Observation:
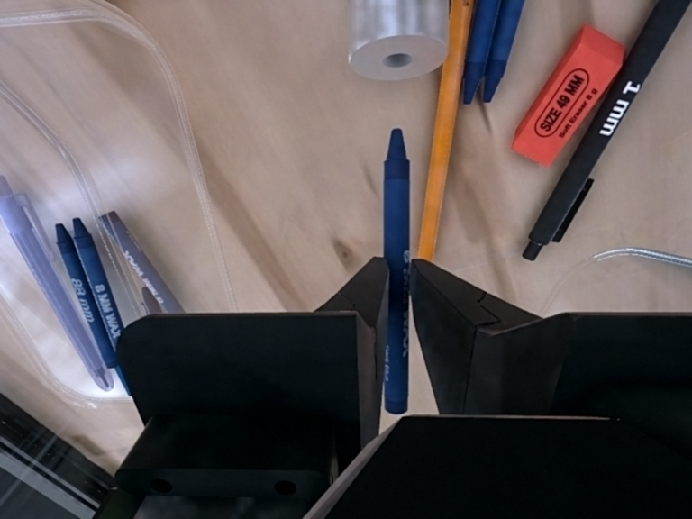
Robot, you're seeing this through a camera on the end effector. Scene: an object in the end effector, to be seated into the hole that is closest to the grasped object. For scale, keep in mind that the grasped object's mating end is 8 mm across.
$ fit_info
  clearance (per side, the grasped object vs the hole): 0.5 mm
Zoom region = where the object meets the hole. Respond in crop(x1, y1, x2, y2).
crop(300, 0, 570, 270)
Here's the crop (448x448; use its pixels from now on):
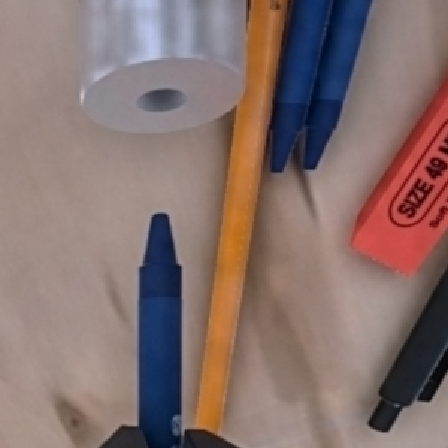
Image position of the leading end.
[160, 213]
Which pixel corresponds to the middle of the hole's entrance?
[161, 100]
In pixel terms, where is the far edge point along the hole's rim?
[161, 111]
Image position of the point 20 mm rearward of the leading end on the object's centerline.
[159, 327]
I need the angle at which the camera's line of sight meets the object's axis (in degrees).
77
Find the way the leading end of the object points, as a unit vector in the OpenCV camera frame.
[-0.02, -0.99, -0.13]
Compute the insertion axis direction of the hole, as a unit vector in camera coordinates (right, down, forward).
[-0.02, -0.99, -0.11]
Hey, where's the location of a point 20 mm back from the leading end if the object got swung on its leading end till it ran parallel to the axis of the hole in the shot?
[161, 327]
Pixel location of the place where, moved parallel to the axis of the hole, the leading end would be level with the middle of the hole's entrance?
[159, 96]
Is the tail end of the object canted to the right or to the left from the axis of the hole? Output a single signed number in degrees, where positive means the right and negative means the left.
-1
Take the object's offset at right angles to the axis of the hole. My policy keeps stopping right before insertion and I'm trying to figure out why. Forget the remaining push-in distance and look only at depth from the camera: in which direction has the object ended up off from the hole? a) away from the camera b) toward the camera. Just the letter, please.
b
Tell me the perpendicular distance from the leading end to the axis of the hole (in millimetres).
1.6
